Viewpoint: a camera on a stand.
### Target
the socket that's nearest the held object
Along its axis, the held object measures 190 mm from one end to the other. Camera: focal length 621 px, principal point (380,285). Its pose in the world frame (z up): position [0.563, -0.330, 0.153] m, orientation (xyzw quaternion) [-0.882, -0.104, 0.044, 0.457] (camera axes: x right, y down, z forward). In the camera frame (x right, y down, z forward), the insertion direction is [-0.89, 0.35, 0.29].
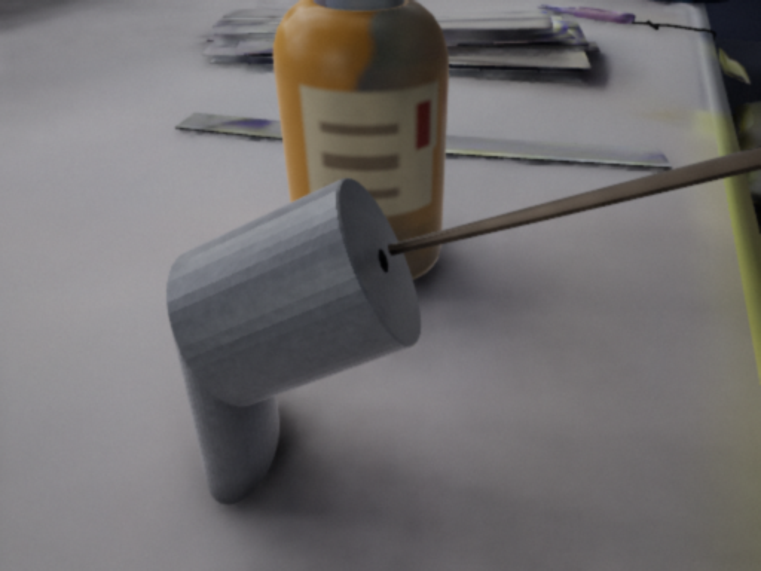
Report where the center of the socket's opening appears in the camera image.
(383,260)
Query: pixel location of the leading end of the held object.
(390,250)
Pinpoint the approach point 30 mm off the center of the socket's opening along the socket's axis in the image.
(498,213)
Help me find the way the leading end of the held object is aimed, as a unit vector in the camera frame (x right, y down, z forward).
[-0.91, 0.21, 0.37]
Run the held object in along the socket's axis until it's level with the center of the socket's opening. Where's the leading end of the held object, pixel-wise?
(382,253)
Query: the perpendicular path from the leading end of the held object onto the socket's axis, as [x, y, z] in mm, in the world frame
[0.8, -2.5, -0.5]
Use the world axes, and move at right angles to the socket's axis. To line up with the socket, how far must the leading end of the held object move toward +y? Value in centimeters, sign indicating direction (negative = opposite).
-0.25
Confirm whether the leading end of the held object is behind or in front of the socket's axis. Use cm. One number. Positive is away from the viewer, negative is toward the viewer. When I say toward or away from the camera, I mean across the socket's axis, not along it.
0.20
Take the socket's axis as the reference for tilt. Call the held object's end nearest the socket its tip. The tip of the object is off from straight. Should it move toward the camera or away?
toward
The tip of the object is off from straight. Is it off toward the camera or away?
away
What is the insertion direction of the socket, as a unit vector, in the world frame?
[-0.87, -0.16, -0.47]
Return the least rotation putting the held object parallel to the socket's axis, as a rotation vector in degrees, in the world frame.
[-3, -5, 7]
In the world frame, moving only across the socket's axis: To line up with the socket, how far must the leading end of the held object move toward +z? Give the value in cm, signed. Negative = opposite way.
-0.05
